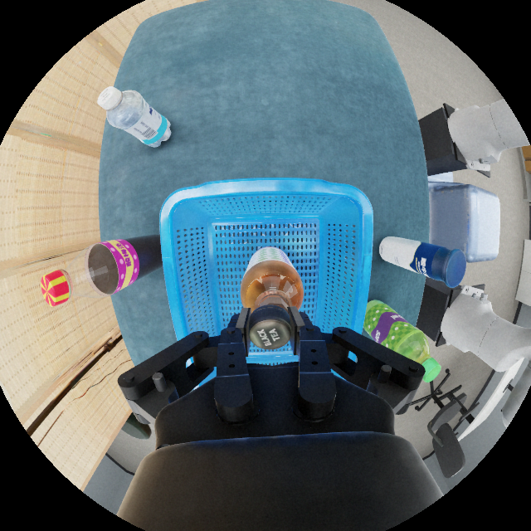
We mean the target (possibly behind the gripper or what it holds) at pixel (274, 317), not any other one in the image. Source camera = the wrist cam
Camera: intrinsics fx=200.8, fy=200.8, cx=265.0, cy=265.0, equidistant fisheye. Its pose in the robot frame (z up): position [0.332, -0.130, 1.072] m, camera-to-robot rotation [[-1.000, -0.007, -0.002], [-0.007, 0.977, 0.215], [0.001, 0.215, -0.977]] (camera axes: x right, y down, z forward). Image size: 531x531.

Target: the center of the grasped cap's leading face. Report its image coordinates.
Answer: (269, 321)

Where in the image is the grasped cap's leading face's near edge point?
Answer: (268, 304)

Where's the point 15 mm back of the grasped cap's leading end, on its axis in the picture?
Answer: (270, 334)

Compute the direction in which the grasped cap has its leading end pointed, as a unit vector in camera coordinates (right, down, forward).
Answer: [-0.01, -0.39, 0.92]

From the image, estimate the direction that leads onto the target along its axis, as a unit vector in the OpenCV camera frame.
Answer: [0.00, -0.21, 0.98]

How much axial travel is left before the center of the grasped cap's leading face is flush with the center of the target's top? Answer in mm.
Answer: 5.8 mm

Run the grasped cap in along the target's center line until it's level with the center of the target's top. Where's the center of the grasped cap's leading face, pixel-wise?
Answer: (269, 317)

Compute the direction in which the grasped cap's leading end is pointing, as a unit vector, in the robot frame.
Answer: [0.01, -0.18, -0.98]

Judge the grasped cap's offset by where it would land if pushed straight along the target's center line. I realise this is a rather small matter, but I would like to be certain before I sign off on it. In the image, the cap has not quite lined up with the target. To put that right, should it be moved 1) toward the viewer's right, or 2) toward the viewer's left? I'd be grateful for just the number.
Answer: 1

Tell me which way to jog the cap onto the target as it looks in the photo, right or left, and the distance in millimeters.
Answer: Right, 3.6 millimeters

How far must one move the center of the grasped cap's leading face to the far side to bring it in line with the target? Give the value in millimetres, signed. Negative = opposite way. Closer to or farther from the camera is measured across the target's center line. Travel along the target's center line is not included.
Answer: -0.1
